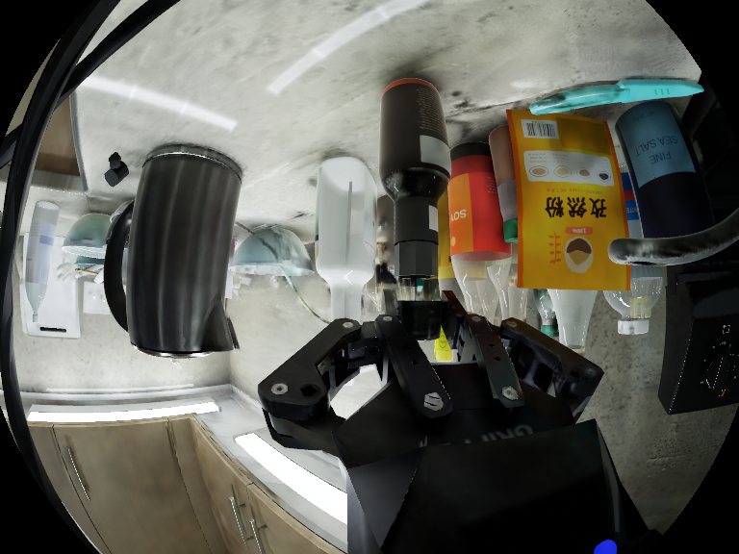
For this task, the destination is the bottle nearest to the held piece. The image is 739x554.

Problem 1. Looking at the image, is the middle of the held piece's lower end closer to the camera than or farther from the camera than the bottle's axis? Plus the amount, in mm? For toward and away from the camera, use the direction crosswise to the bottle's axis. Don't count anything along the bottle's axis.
Unclear from this view: probably between 13 mm closer and 15 mm farther. I'd look again from closer, or from another side.
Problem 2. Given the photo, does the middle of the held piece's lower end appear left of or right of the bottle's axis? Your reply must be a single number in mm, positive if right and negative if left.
0
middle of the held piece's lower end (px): (416, 300)
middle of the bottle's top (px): (416, 276)
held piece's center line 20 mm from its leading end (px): (415, 331)
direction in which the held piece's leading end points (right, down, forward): [0.01, -1.00, 0.07]
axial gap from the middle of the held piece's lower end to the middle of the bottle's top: 15 mm
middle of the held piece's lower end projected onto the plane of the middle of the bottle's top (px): (416, 276)
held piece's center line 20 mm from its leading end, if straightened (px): (415, 331)
